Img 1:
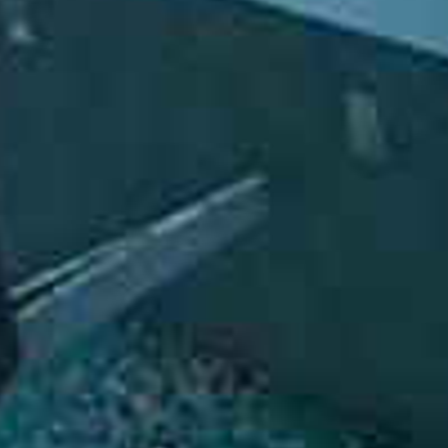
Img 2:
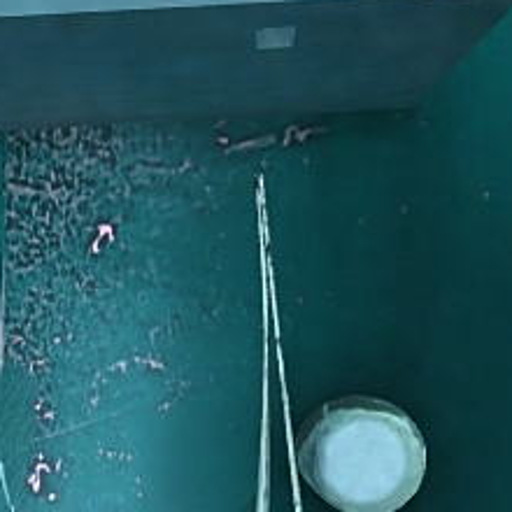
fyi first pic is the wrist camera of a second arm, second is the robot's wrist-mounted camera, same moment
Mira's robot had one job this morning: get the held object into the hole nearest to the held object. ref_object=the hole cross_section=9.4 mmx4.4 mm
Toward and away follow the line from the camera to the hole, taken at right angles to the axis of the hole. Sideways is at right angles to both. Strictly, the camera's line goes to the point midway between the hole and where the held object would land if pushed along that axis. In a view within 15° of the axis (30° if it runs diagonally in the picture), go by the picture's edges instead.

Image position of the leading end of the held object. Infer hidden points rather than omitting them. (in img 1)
[261, 195]
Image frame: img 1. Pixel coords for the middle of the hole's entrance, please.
[363, 124]
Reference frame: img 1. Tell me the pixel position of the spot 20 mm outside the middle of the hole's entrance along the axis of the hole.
[277, 208]
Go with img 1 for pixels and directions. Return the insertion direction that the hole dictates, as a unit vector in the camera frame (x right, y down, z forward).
[0.51, -0.61, 0.61]
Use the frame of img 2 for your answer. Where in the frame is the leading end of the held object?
[259, 179]
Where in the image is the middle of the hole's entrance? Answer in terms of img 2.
[275, 38]
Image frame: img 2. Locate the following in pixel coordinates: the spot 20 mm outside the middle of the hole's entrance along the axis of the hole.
[284, 185]
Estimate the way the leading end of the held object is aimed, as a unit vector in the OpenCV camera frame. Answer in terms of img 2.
[-0.06, -0.98, 0.17]
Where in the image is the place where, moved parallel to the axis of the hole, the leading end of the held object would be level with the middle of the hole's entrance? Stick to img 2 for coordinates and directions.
[250, 39]
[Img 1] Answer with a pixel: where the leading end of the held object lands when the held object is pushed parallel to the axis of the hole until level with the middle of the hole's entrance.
[343, 116]
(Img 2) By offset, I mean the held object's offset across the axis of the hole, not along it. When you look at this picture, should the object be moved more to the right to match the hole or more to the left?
right
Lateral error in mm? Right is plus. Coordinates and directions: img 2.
-3 mm
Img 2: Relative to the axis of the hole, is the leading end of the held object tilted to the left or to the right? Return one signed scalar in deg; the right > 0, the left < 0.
0
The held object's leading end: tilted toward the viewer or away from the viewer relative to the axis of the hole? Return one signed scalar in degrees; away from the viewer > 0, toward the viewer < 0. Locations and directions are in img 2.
15
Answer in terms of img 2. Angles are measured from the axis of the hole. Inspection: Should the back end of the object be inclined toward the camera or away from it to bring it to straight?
The back end should be inclined 15° away from the camera.
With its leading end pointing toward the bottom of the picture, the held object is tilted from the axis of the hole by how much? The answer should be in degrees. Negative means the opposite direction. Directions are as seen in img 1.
10
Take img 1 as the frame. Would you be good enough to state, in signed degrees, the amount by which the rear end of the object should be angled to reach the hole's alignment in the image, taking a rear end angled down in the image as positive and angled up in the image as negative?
+10°
